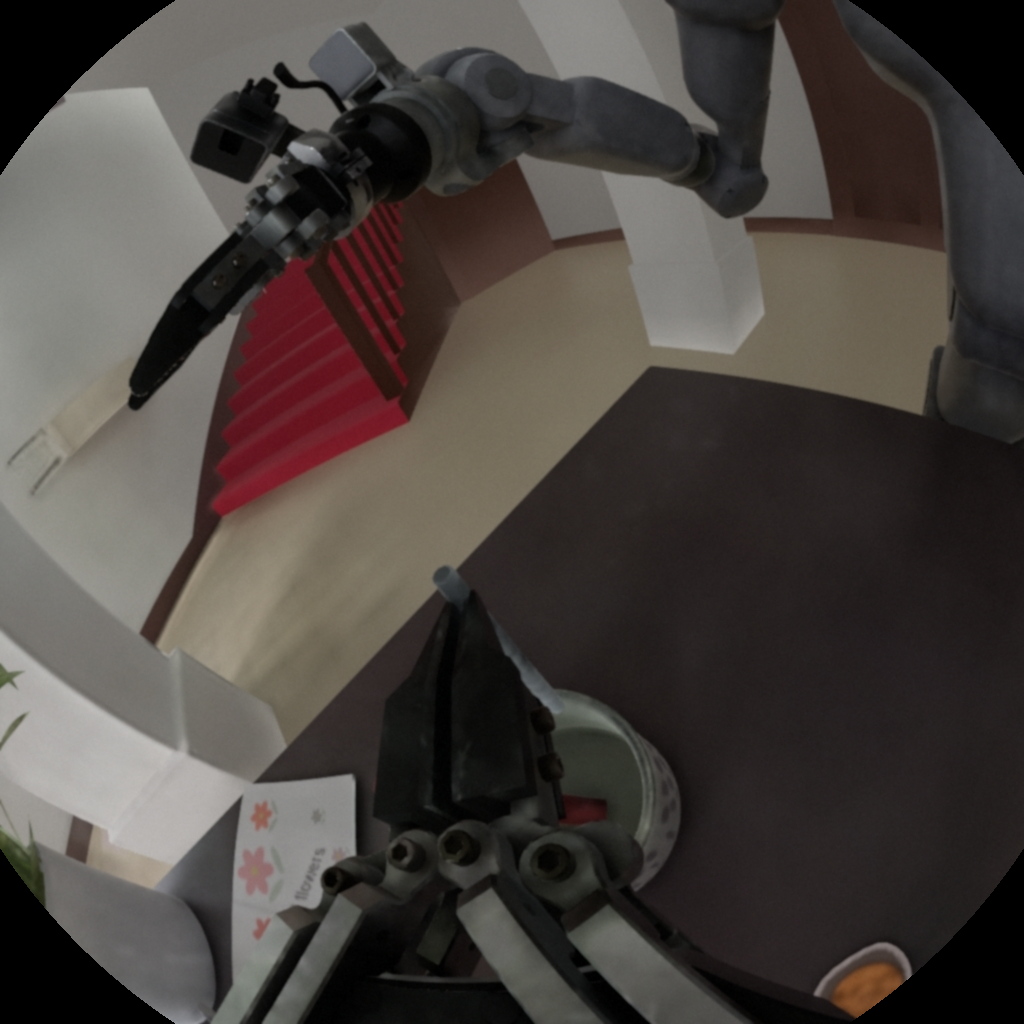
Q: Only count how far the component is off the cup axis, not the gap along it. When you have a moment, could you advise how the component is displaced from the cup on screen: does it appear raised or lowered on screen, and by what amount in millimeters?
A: Raised, 36.4 mm
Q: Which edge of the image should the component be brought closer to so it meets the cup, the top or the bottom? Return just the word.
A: bottom
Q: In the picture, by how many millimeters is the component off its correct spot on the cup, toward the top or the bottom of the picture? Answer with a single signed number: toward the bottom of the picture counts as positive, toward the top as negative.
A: -36.4 mm
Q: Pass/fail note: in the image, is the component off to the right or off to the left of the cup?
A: Off to the right
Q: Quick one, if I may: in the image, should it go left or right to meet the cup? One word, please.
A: left
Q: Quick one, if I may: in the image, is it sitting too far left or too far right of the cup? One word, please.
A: right
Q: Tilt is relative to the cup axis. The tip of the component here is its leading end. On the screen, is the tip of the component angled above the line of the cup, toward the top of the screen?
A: No
